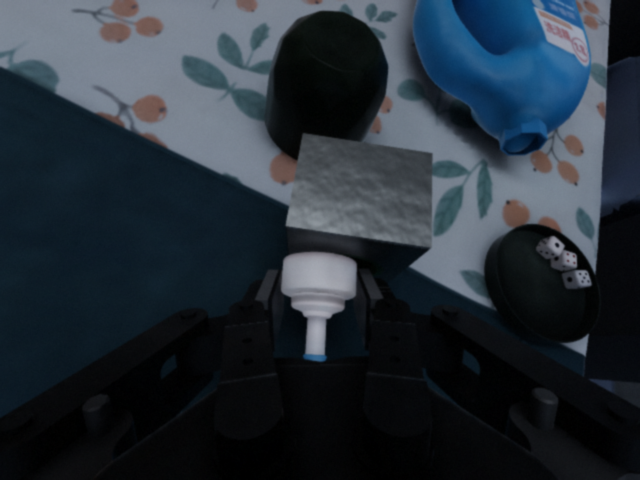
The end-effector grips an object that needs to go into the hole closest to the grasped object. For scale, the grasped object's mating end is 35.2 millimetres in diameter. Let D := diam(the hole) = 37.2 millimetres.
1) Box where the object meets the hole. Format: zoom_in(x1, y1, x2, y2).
zoom_in(190, 190, 410, 410)
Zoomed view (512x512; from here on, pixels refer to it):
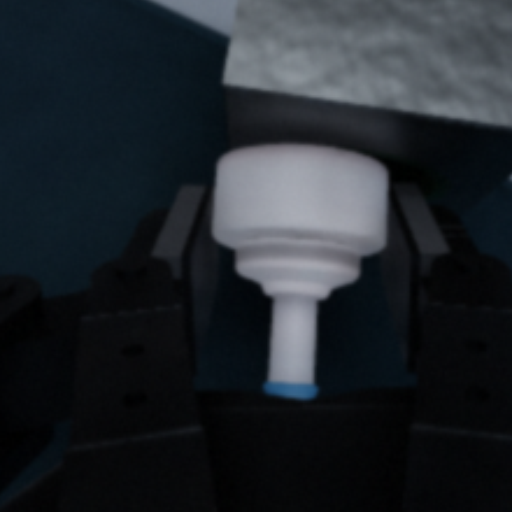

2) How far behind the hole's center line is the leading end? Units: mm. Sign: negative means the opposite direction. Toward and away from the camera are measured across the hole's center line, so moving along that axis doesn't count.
-9.3

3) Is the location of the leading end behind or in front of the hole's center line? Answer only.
In front

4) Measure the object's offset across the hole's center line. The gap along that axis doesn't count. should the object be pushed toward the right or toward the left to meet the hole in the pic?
toward the right

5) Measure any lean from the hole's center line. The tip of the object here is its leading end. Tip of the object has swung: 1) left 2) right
1

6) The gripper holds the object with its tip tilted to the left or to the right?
The tip is tilted to the left.
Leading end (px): (302, 169)
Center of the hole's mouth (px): (350, 178)
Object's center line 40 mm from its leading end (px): (292, 374)
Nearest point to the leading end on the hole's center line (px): (349, 187)
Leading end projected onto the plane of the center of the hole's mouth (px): (303, 160)
